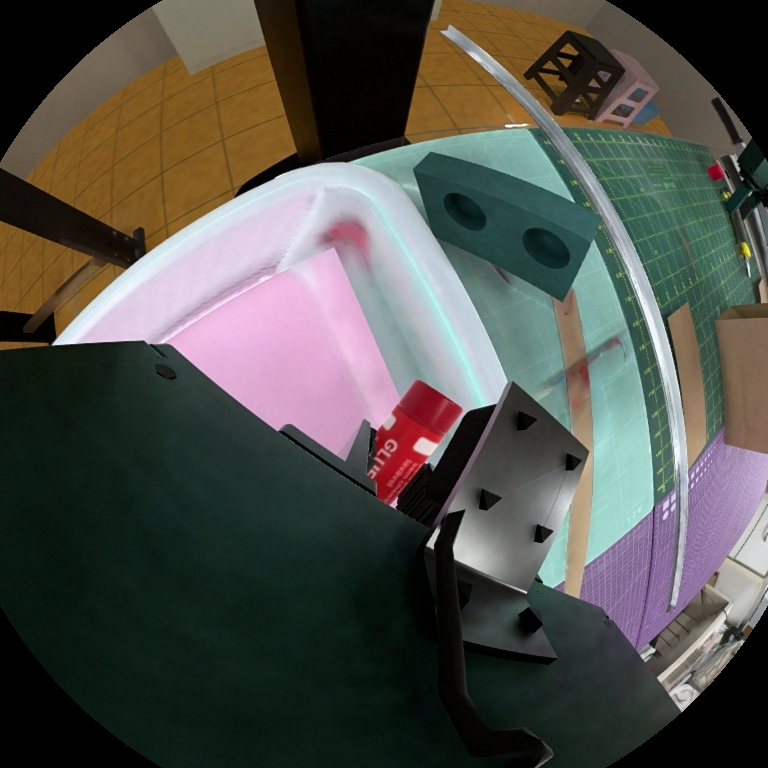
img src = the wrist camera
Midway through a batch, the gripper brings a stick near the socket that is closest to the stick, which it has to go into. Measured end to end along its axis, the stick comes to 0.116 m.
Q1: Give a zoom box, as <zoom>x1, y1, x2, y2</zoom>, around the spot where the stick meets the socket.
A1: <zoom>310, 140, 700, 530</zoom>
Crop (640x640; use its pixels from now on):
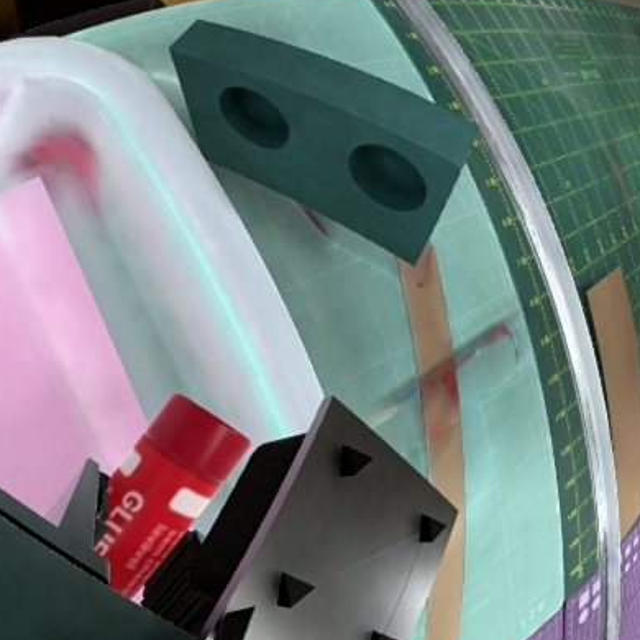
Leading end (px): (214, 416)
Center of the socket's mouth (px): (386, 179)
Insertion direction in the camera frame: [0.58, -0.82, -0.02]
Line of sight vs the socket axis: 53.1°
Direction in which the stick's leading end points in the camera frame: [0.55, -0.84, -0.06]
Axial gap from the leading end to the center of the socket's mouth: 98 mm
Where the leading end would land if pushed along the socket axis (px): (373, 170)
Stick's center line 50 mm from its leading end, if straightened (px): (113, 555)
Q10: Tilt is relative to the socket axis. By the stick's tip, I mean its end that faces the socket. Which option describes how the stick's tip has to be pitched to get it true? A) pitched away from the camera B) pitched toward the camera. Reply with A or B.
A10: A
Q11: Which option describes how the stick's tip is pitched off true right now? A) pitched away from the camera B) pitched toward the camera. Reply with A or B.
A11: B
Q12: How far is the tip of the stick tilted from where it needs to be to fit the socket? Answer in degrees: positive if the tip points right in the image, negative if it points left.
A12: -1.6°
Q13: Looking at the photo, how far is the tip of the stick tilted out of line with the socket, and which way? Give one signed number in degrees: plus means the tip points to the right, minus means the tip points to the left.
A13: -1.6°
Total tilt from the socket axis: 3.1°
